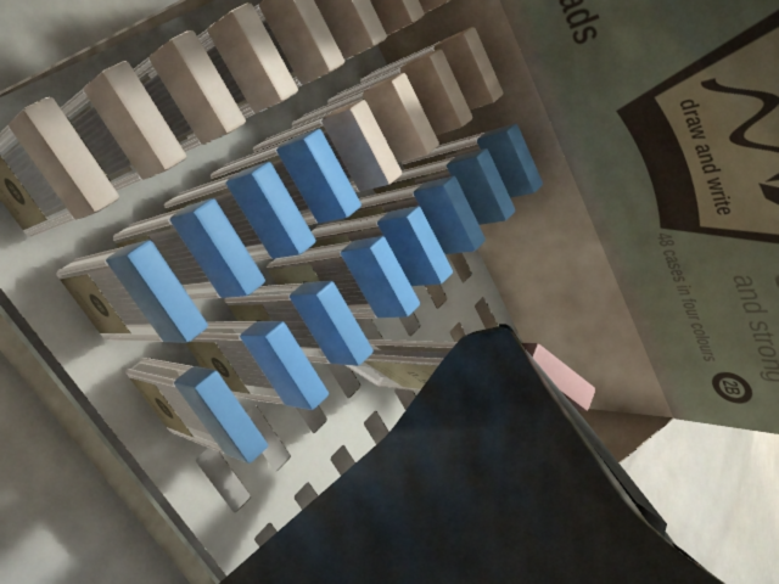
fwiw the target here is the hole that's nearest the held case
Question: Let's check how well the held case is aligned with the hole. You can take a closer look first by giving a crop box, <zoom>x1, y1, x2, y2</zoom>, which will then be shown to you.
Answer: <zoom>280, 260, 480, 460</zoom>
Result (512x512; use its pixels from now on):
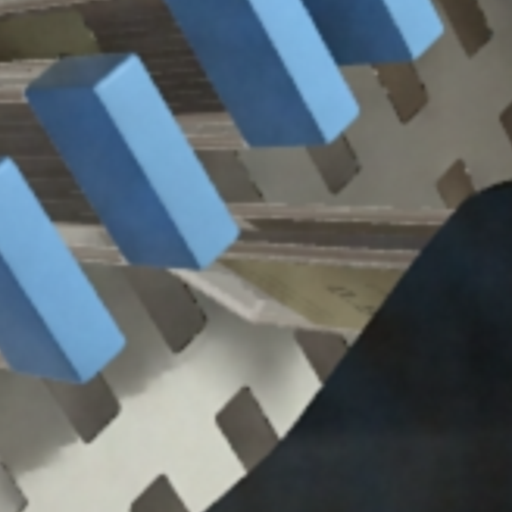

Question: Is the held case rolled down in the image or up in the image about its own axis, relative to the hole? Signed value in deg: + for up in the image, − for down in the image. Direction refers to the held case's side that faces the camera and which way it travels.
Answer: -23.4

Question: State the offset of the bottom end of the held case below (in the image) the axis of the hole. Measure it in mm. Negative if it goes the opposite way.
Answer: -1.6

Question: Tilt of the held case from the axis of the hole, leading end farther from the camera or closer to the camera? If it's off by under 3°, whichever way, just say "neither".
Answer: Farther

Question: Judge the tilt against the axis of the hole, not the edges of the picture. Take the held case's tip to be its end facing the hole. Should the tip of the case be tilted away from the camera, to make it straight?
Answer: No

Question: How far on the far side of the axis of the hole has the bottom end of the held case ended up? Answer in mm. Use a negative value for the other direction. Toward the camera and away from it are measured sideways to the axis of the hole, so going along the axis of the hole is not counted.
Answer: 4.2

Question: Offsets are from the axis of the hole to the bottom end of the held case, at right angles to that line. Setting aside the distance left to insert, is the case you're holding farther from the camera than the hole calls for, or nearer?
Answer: Farther
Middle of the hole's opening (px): [153, 275]
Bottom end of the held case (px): [200, 263]
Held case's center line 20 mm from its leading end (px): [307, 271]
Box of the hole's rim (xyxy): [93, 191, 210, 358]
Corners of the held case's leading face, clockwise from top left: [147, 199], [272, 281], [252, 325], [125, 244]
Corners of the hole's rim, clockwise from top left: [93, 226], [131, 191], [210, 322], [175, 358]
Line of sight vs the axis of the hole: 36.2°
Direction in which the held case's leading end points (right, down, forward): [-0.56, 0.05, 0.83]
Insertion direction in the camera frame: [-0.64, 0.04, 0.76]
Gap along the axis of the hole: 2.6 mm
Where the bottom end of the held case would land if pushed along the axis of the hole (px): [185, 262]
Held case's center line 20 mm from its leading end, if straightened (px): [325, 272]
